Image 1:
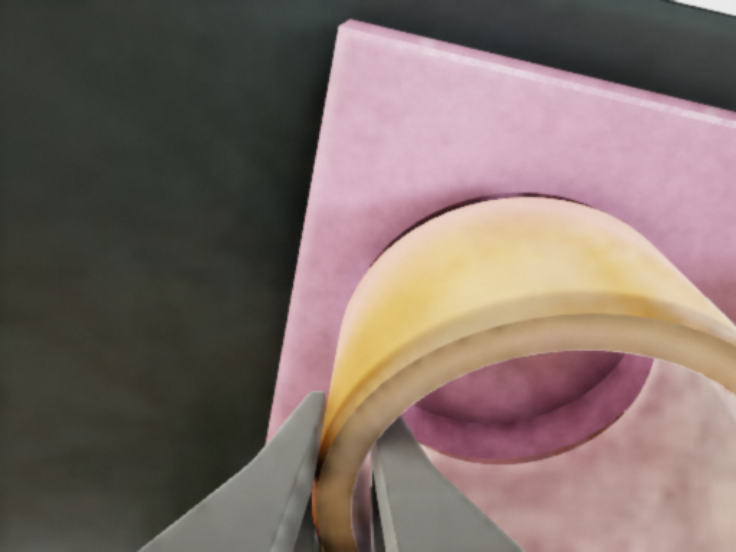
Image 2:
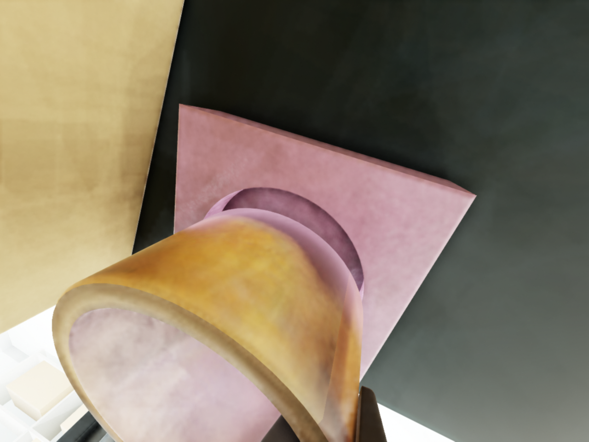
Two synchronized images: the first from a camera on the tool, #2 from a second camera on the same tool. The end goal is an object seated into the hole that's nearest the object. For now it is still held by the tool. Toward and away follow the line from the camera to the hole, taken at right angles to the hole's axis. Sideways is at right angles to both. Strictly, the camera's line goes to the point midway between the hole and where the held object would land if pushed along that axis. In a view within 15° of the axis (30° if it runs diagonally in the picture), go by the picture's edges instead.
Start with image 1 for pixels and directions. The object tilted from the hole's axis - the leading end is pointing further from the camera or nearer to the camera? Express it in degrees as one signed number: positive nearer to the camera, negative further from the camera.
-1
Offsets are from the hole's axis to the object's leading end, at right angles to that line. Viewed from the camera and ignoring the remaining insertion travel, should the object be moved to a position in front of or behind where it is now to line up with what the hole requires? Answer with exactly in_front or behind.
behind
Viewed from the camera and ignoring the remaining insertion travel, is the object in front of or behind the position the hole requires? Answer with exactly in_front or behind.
in_front
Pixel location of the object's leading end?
(507, 358)
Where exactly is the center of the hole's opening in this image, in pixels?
(503, 343)
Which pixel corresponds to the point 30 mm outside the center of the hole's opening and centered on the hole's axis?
(525, 419)
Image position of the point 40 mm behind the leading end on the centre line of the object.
(546, 486)
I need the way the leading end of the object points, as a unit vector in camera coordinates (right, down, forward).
[0.05, -0.45, 0.89]
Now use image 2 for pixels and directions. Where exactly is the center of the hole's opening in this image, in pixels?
(270, 275)
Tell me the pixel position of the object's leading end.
(262, 300)
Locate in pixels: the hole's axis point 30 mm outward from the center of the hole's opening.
(237, 320)
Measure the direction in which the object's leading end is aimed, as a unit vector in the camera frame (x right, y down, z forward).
[0.31, -0.34, 0.89]
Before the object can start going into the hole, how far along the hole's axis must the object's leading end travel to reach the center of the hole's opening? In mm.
13 mm
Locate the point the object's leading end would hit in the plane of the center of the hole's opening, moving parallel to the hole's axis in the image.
(273, 283)
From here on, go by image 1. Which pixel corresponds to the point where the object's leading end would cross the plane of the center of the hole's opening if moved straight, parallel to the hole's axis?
(499, 330)
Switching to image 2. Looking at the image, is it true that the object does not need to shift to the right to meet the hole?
Yes
